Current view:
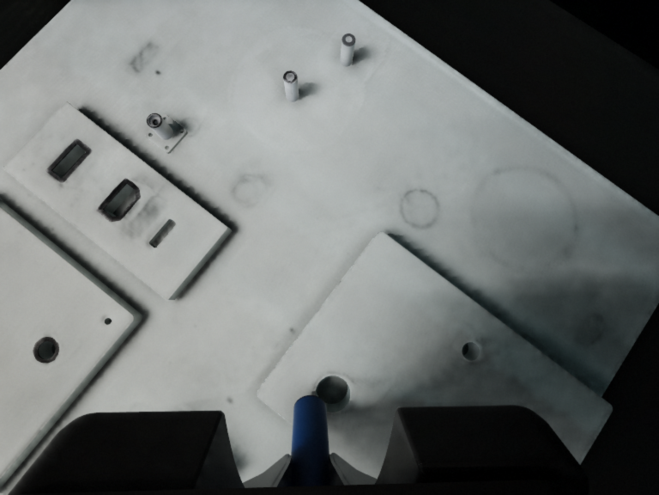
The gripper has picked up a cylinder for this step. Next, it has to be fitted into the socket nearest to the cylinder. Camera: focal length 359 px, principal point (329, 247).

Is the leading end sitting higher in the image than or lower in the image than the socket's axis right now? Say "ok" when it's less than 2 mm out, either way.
lower
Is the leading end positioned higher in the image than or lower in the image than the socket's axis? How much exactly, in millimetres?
5 mm lower
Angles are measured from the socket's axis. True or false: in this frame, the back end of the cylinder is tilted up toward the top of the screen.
False
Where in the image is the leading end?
(310, 408)
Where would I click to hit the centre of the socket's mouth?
(332, 393)
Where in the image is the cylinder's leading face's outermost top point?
(310, 394)
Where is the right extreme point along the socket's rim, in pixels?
(350, 393)
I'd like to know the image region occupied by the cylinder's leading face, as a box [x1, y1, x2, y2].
[293, 394, 326, 421]
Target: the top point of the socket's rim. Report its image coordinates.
(332, 375)
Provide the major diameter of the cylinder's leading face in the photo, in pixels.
33
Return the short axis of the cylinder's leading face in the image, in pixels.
27
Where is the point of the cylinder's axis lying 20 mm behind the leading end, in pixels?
(310, 441)
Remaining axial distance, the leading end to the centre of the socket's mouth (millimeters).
Can't tell exactly from nearly end-on: probably 0 to 11 mm. A look from the side would settle it.
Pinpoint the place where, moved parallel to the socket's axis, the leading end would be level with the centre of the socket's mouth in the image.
(310, 404)
